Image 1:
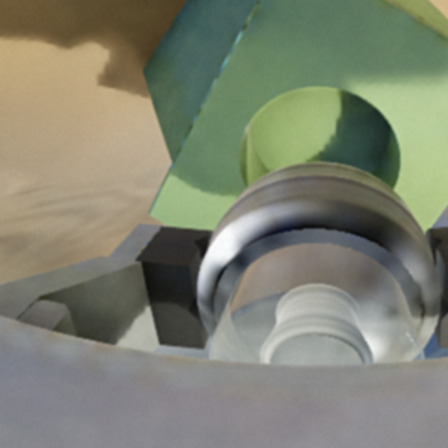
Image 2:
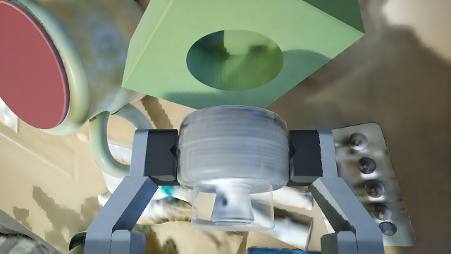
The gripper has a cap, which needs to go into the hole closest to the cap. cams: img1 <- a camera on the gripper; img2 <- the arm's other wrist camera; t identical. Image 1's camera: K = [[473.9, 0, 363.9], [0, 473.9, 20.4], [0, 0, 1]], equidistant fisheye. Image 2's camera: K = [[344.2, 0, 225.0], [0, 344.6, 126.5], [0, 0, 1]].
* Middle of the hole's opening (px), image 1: (319, 164)
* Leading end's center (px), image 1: (320, 252)
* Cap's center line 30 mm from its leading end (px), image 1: (317, 346)
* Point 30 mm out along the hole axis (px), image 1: (316, 226)
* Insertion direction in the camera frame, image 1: [-0.07, -0.14, 0.99]
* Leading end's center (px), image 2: (233, 125)
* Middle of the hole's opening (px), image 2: (234, 64)
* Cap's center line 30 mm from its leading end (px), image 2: (232, 206)
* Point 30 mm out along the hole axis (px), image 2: (234, 125)
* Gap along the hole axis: 32.6 mm
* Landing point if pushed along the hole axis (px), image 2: (233, 57)
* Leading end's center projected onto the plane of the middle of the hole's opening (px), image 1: (322, 180)
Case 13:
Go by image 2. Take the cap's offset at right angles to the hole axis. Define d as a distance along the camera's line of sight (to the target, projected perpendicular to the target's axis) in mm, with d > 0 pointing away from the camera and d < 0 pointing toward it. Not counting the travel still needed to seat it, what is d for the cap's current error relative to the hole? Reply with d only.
-4.7
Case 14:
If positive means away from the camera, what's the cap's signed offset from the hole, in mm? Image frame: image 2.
-4.7 mm
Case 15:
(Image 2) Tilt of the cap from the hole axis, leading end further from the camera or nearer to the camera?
Nearer
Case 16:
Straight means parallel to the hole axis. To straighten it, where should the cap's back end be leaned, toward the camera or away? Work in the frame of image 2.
It should be leaned toward the camera.
